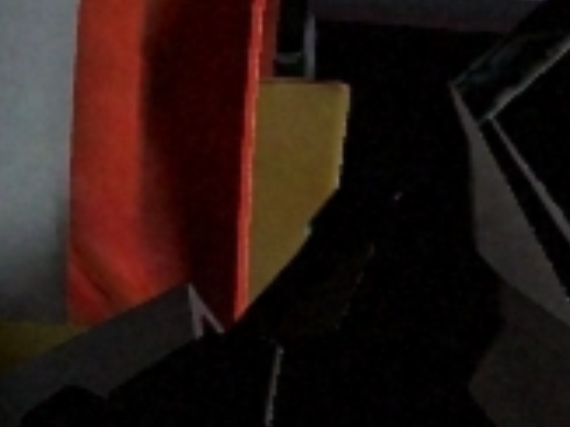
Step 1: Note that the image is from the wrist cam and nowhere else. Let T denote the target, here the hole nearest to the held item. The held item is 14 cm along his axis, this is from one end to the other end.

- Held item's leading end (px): (316, 236)
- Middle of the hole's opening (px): (214, 340)
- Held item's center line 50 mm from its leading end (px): (506, 68)
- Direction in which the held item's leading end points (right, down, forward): [-0.71, 0.62, 0.32]
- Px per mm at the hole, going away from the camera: 1.3
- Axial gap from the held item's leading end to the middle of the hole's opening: 25.5 mm
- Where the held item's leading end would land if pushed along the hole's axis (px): (202, 294)

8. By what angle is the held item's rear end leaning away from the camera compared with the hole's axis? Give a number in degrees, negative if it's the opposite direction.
-24

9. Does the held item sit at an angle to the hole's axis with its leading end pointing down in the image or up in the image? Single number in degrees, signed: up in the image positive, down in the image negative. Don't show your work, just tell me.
-12

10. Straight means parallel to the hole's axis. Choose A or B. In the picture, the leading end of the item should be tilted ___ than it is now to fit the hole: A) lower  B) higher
B

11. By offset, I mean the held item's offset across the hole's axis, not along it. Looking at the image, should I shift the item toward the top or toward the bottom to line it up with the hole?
Shift it toward the bottom of the image.

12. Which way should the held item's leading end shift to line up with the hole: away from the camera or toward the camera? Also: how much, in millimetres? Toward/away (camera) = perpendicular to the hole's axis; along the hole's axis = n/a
Can't tell exactly from this view: somewhere between 17.0 mm toward and 5.0 mm toward. I'd look again from closer, or from another side.
